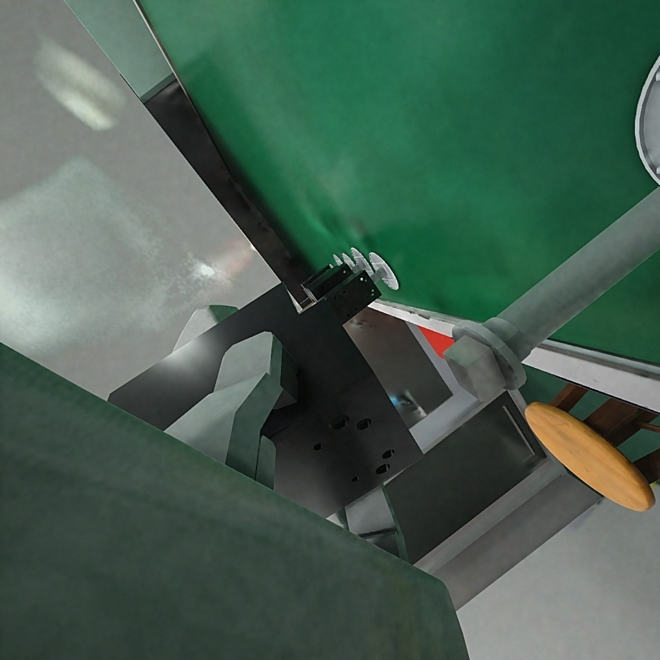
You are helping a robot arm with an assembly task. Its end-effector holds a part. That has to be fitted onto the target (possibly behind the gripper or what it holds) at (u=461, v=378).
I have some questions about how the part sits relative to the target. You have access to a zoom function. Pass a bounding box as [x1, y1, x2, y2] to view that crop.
[220, 190, 550, 520]
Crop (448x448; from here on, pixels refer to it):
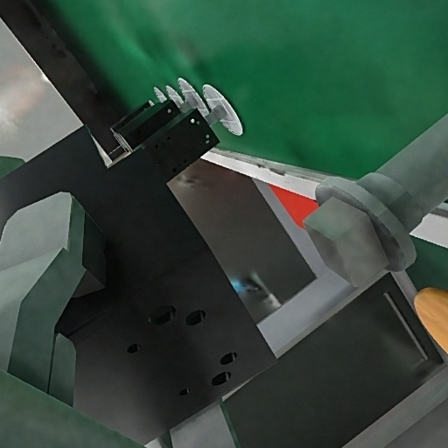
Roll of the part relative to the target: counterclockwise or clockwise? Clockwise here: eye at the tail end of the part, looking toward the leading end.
clockwise
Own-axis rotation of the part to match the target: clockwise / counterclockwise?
counterclockwise
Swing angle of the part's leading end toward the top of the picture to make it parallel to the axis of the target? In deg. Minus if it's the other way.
5
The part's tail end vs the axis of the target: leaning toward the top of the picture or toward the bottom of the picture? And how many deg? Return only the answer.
5° up
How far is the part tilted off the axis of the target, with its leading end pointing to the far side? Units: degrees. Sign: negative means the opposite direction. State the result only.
0
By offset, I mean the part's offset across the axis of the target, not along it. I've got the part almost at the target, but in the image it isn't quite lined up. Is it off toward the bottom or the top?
top
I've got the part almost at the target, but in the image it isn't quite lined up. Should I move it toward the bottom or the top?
bottom
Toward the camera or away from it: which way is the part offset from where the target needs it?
Away
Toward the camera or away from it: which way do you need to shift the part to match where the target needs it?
Toward
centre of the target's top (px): (328, 255)
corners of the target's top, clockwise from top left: (299, 219), (333, 242), (358, 291), (323, 264)
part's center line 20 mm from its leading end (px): (153, 295)
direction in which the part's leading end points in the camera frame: [0.84, -0.54, -0.02]
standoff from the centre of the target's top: 23.4 mm
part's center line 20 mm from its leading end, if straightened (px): (157, 300)
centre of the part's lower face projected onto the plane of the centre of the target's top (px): (277, 208)
